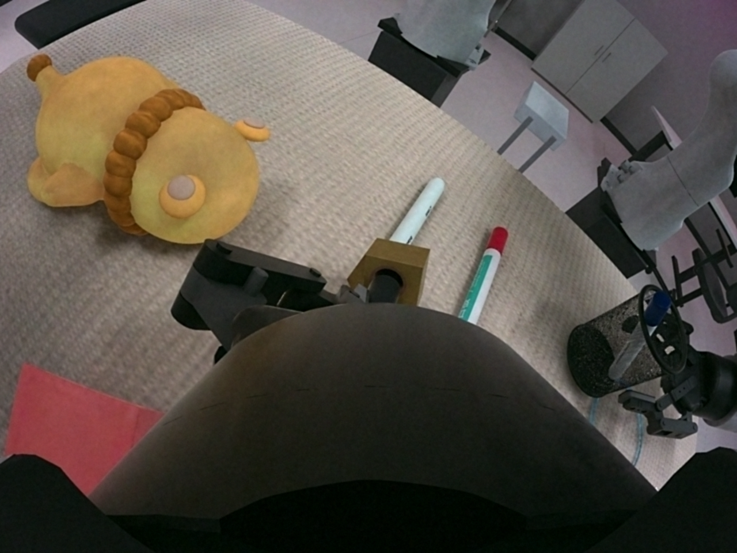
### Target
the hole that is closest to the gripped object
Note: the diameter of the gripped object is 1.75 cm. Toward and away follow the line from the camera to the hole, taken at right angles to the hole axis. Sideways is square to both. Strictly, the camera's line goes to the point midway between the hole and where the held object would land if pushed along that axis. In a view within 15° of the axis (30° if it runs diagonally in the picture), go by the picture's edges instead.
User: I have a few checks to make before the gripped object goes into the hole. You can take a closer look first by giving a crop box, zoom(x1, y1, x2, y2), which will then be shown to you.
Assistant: zoom(330, 240, 430, 340)
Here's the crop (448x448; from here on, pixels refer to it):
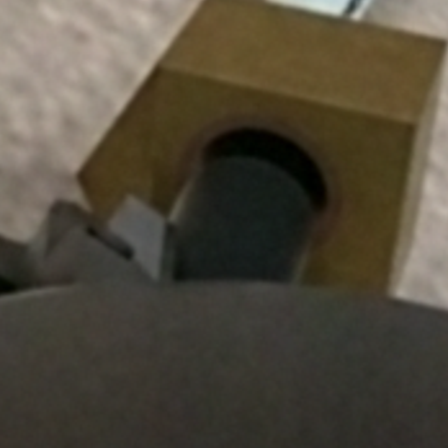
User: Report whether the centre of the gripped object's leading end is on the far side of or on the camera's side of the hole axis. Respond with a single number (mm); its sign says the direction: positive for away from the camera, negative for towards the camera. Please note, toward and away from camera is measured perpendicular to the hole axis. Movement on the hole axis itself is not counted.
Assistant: 0.3
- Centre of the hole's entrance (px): [259, 190]
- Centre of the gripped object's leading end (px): [248, 212]
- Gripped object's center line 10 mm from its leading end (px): [230, 255]
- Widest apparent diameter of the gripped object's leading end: 136 px
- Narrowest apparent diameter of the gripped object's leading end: 112 px
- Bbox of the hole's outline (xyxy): [191, 128, 328, 249]
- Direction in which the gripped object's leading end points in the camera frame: [0.26, -0.50, 0.83]
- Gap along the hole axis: 5.0 mm
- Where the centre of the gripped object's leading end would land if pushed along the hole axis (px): [259, 192]
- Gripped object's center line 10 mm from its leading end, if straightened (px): [226, 255]
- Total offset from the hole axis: 0.3 mm
